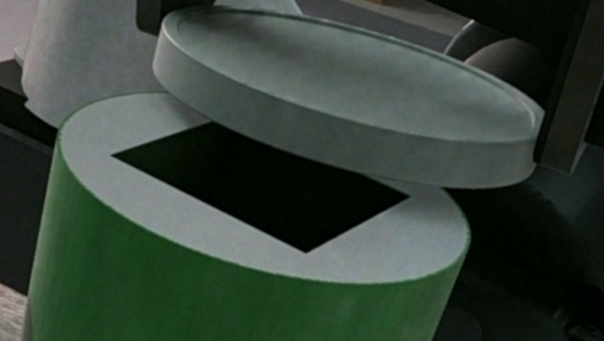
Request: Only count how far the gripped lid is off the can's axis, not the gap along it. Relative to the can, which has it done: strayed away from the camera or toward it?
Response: away

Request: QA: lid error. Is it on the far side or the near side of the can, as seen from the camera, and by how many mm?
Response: Far side, 33 mm

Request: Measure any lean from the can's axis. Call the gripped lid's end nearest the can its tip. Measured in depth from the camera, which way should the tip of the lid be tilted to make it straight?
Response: Away from the camera

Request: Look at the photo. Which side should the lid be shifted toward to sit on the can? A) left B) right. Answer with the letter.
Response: A

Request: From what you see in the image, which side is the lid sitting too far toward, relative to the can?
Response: The right
